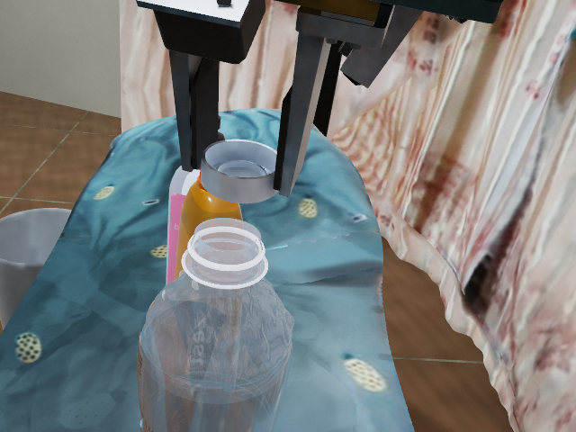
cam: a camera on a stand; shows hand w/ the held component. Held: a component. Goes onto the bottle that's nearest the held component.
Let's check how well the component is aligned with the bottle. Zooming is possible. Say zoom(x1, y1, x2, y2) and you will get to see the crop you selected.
zoom(180, 130, 330, 280)
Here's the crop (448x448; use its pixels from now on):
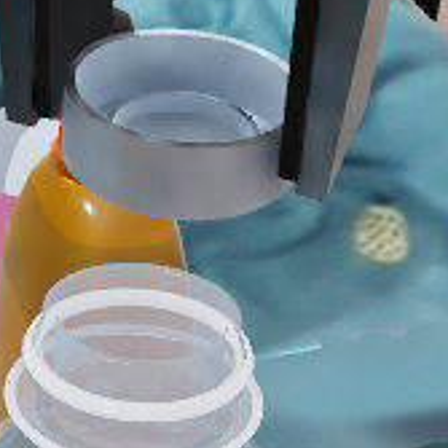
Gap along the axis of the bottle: 25.2 mm
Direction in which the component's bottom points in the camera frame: [-0.13, 0.82, 0.56]

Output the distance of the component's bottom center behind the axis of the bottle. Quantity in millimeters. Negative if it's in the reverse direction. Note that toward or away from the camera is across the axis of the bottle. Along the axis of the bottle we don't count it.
2.0

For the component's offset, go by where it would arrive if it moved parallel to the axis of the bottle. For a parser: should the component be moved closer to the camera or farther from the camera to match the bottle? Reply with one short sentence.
It should be moved closer to the camera.
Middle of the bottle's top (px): (143, 312)

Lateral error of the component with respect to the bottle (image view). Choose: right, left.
Right
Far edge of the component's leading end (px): (185, 101)
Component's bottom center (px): (180, 158)

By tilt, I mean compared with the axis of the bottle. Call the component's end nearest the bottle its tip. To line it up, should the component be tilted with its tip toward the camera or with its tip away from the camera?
Tilt it 6° with its tip toward the camera.

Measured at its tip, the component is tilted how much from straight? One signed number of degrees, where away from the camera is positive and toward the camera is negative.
+6°

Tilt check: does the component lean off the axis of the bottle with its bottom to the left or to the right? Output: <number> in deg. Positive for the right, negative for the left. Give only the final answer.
0
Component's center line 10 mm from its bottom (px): (186, 97)
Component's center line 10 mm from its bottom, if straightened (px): (187, 94)
